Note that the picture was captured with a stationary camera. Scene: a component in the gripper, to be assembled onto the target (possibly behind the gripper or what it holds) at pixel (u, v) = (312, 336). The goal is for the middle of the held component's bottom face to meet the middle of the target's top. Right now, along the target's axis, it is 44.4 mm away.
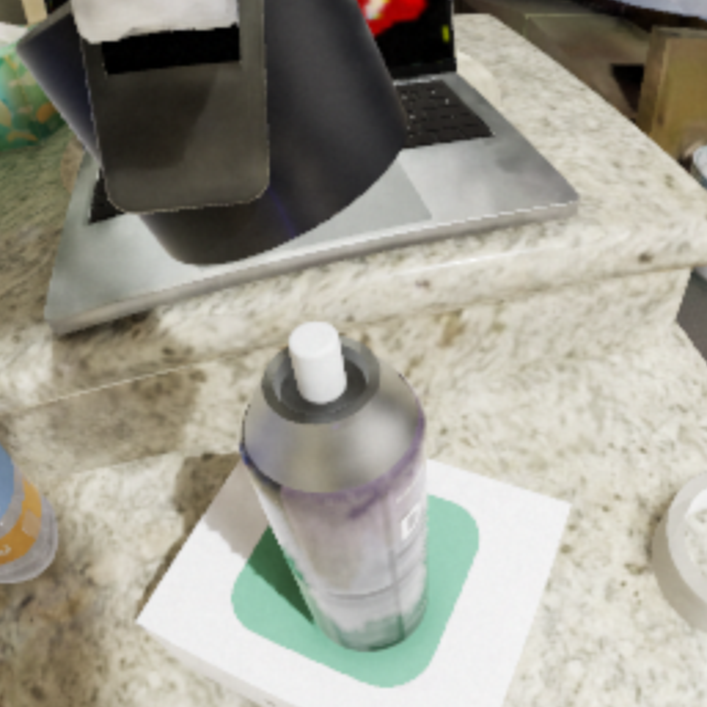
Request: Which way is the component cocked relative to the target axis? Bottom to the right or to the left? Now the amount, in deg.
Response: 17° right
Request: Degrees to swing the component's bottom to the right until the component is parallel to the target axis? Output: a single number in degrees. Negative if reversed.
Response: -17
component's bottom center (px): (278, 169)
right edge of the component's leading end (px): (404, 111)
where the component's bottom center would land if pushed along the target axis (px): (311, 337)
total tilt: 17°
